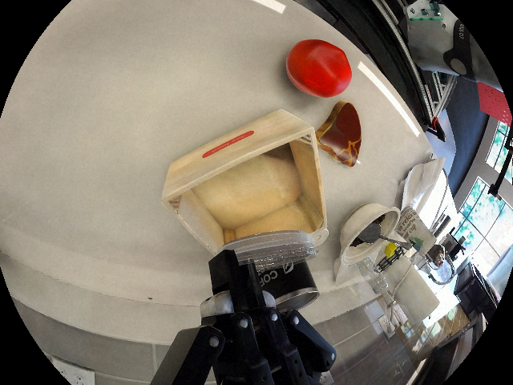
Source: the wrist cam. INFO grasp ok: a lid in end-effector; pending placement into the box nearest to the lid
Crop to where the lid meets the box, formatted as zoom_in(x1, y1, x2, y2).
zoom_in(80, 100, 360, 380)
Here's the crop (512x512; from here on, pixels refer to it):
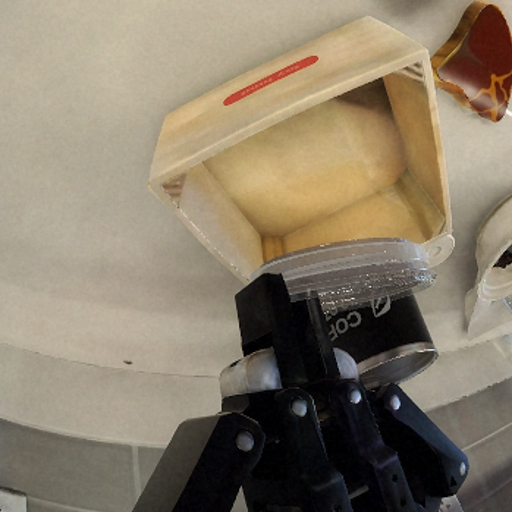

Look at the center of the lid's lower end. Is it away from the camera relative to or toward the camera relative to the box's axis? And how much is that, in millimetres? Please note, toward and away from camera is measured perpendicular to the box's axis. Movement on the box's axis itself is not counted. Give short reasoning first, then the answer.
Leading end at [337, 263], box at [333, 215]
Gap along the axis ≈ 34.2 mm
Pushed straight in, it lands at [317, 211]
Its miss has a component of 9.1 px toward the camera
Scale that way ≈ 1.37 px/mm
Offset = 9.1 / 1.37 = 6.6 mm
Answer: 6.6 mm toward

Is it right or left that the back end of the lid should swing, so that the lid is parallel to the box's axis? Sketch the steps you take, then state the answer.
Leading end at [337, 263]
10 mm back along its center line: [340, 286]
If it were straight, that would be at [344, 281]
The difference has a component of 4.7 px left
At about 2.39 px/mm, that's 4.7 / 2.39 = 2.0 mm
Its back end leans asin(2.0 / 10) = 12° that way, so its leading end points right
Answer: Right

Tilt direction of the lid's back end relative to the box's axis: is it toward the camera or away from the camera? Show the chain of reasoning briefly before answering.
Leading end at [337, 263]
10 mm back along its center line: [340, 286]
If it were straight, that would be at [344, 281]
The difference has a component of 4.8 px away from the camera
At about 1.25 px/mm, that's 4.8 / 1.25 = 3.8 mm
Its back end leans asin(3.8 / 10) = 22° that way, so its leading end points toward the camera
Answer: Away
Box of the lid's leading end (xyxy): [258, 237, 414, 280]
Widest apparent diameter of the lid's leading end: 158 px
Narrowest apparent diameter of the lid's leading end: 35 px
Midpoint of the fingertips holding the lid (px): [272, 287]
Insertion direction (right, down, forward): [-0.26, -0.57, 0.78]
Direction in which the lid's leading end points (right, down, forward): [-0.15, -0.86, 0.48]
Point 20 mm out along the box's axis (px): [345, 243]
